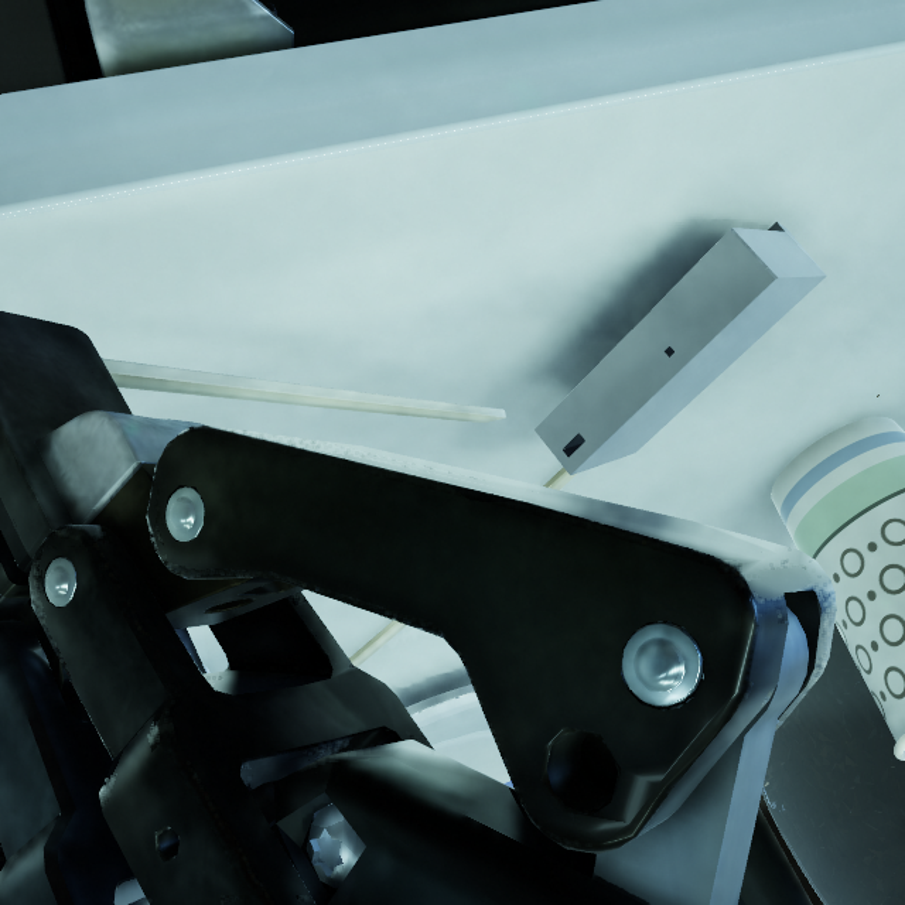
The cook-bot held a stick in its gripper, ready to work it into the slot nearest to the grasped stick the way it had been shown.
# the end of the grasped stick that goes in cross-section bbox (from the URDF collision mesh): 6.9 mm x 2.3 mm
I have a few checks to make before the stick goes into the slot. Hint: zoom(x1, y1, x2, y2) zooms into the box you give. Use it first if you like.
zoom(380, 280, 620, 520)
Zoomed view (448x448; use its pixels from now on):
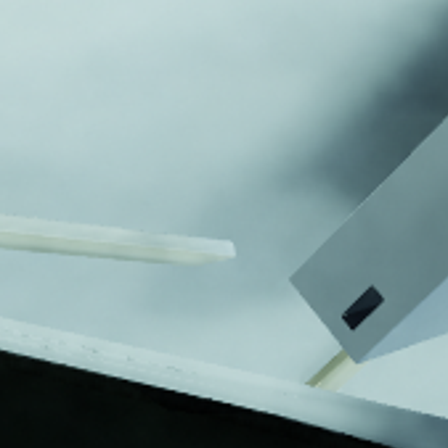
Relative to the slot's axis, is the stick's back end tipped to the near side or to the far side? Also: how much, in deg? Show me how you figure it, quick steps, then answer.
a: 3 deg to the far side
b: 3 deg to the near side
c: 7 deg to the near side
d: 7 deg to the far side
Leading end at (213, 254)
30 mm back along its center line: (101, 241)
If it were straight, that would be at (83, 283)
The difference has a component of 25.4 px to the near side
At about 6.46 px/mm, that's 25.4 / 6.46 = 3.9 mm
Its back end leans asin(3.9 / 30) = 7° that way, so its leading end points to the far side
So: c
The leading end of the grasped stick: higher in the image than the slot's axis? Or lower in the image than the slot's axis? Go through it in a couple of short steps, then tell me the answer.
Leading end at (213, 254), slot at (362, 308)
Gap along the axis ≈ 40.2 mm
Pushed straight in, it lands at (354, 222)
Its miss has a component of 84.6 px toward the top of the picture
Scale that way ≈ 6.46 px/mm
Offset = 84.6 / 6.46 = 13.1 mm
So: higher
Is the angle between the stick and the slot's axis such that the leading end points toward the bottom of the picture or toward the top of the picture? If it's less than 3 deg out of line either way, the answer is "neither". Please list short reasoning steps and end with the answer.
Leading end at (213, 254)
30 mm back along its center line: (101, 241)
If it were straight, that would be at (83, 283)
The difference has a component of 35.5 px toward the top of the picture
At about 8.04 px/mm, that's 35.5 / 8.04 = 4.4 mm
Its back end leans asin(4.4 / 30) = 8° that way, so its leading end points toward the bottom of the picture
So: down
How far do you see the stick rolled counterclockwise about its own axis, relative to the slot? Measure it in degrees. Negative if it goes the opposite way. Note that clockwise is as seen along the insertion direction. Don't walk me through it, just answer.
-27
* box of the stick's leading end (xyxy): [191, 240, 236, 267]
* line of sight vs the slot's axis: 30 deg
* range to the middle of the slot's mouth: 29.9 cm
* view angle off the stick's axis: 28 deg
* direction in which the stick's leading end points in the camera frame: [0.50, 0.02, 0.87]
